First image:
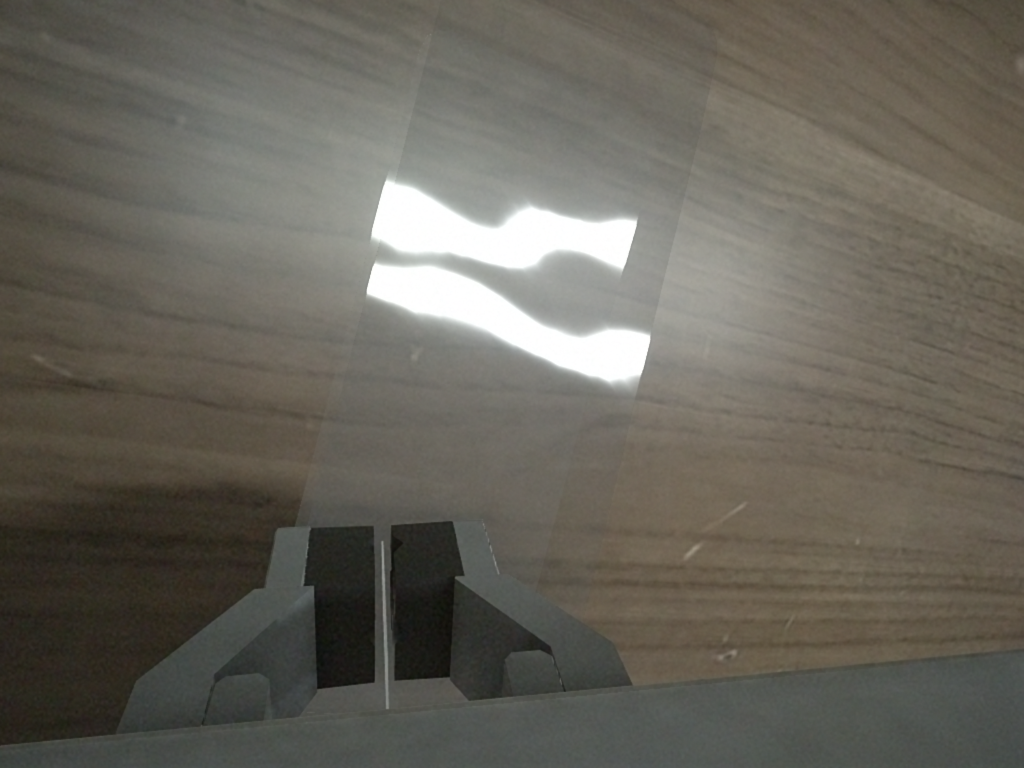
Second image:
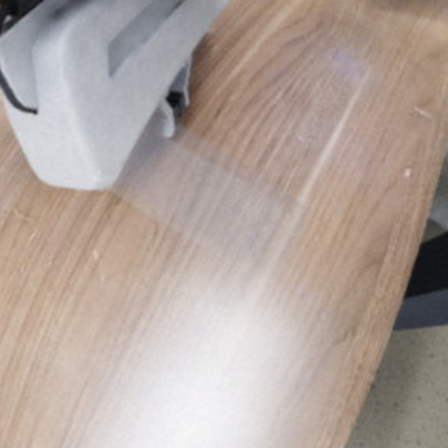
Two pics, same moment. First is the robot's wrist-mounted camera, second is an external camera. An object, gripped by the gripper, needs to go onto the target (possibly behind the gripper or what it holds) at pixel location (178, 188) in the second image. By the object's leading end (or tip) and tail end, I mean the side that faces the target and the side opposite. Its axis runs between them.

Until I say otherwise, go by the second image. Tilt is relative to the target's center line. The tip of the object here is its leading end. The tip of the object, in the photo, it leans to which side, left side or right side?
left
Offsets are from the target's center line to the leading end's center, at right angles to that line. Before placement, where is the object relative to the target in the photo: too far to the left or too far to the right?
It's too far to the right.
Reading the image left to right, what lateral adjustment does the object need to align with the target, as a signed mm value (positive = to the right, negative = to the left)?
-18 mm
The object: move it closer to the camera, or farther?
Farther
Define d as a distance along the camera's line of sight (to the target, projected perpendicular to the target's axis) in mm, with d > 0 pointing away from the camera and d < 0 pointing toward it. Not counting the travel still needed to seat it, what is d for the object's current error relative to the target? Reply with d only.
-6
